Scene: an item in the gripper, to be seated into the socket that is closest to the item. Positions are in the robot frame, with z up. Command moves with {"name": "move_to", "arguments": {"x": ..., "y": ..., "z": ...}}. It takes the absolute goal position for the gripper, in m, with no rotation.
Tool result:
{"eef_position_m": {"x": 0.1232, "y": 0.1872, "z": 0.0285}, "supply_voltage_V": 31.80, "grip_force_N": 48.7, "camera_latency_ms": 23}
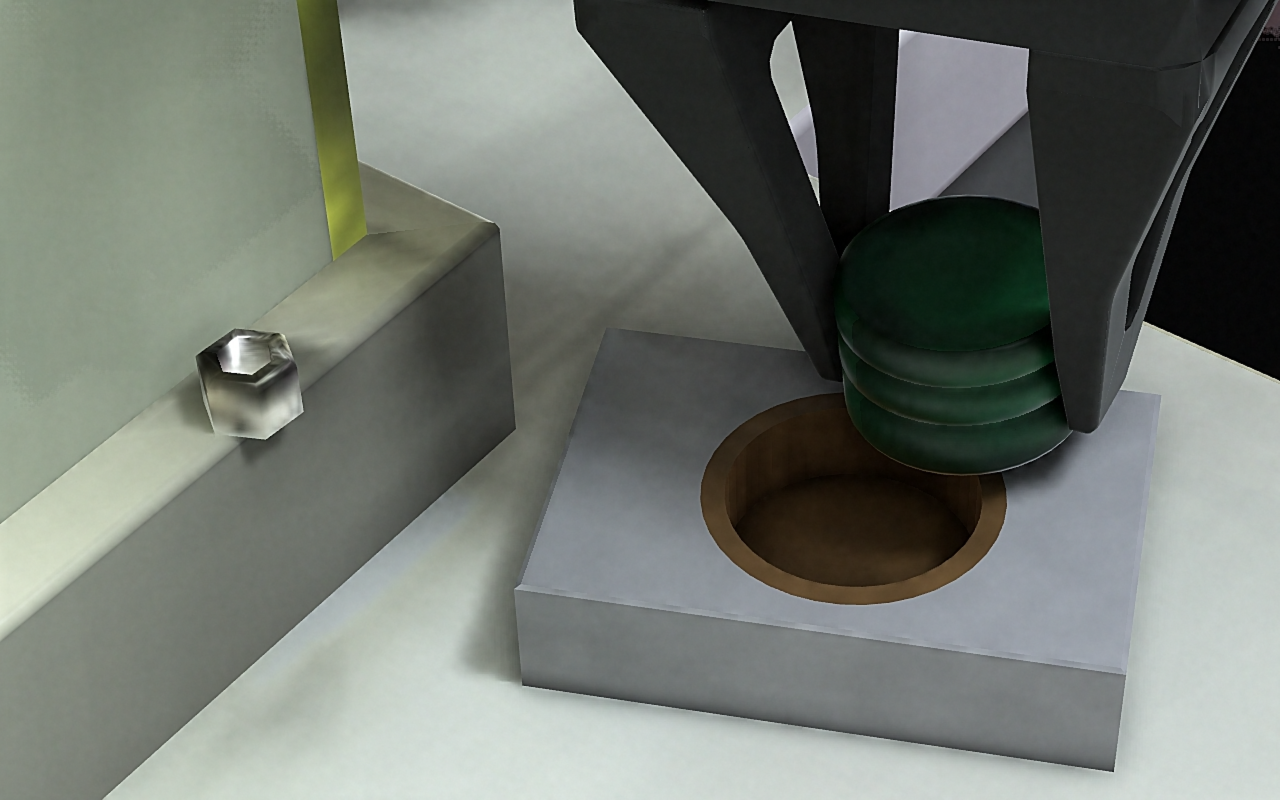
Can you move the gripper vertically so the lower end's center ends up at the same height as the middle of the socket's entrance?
{"name": "move_to", "arguments": {"x": 0.1232, "y": 0.1872, "z": 0.0215}}
